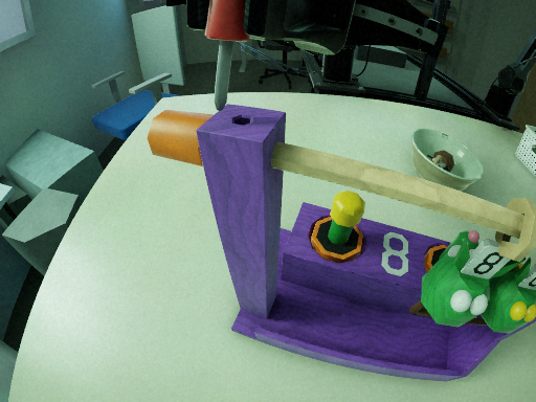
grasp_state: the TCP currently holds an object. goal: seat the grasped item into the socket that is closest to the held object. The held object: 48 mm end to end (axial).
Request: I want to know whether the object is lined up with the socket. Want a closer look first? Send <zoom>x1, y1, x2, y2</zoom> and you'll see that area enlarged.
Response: <zoom>150, 0, 290, 140</zoom>
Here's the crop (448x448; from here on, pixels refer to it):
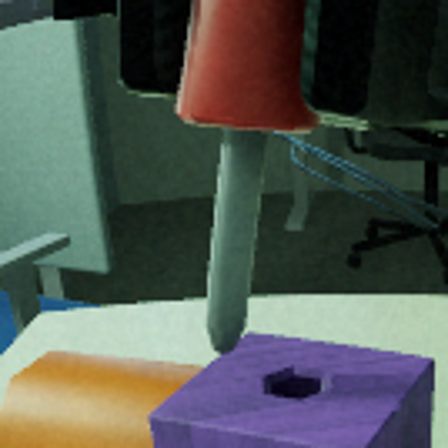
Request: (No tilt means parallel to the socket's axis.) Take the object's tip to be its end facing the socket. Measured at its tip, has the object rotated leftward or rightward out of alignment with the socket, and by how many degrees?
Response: Leftward, 10°
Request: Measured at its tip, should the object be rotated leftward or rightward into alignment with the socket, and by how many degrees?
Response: Rightward, 10°
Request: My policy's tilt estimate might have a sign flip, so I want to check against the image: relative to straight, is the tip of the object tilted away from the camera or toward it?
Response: The tip is tilted toward the camera.
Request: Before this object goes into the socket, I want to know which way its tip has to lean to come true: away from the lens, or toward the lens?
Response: Away from the lens
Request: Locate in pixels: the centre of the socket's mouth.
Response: (297, 382)
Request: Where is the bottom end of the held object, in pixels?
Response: (223, 351)
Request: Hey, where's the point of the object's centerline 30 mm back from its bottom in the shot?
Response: (255, 68)
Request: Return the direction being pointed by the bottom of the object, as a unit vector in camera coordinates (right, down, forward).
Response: [-0.16, 0.77, 0.62]
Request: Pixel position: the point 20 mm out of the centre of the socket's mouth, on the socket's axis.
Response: (286, 200)
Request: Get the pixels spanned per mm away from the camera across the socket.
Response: 4.2
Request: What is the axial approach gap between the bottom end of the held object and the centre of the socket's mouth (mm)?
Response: 3.5 mm
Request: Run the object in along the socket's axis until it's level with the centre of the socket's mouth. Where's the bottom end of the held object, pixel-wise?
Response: (226, 380)
